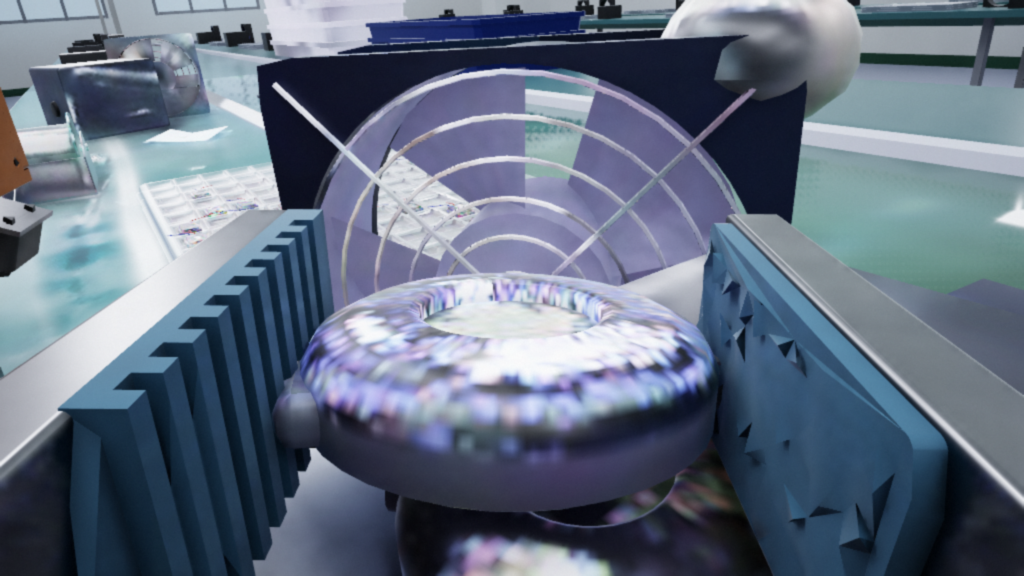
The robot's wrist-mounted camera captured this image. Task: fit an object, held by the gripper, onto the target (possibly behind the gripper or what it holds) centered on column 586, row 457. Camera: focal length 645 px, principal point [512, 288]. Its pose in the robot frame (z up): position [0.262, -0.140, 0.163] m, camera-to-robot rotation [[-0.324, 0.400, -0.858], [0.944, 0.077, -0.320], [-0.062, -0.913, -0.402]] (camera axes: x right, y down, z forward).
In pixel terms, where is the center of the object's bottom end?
[509, 405]
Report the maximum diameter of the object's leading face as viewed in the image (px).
408
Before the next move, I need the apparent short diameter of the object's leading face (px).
187
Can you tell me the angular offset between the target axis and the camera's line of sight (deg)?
51
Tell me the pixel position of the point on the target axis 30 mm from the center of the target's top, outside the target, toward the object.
[581, 205]
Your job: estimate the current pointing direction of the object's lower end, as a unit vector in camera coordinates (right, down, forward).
[-0.02, 0.96, 0.26]
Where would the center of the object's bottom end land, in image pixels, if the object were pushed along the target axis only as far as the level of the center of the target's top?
[512, 447]
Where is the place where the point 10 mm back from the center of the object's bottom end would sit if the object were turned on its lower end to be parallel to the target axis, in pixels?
[503, 328]
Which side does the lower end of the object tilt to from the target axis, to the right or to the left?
Left
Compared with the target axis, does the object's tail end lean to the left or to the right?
Right
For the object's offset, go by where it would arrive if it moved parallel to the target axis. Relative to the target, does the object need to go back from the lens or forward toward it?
Forward toward the lens, 2.3 mm.
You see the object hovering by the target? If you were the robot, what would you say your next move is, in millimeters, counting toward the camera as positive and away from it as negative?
+2.3 mm
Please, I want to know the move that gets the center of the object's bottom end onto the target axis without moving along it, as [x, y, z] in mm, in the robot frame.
[-0.4, 8.9, 0.0]
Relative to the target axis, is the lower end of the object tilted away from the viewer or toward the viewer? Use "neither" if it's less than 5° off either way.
Toward
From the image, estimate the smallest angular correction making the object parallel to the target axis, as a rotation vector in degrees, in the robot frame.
[1, 10, 0]
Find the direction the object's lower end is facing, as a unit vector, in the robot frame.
[0.17, -0.03, -0.99]
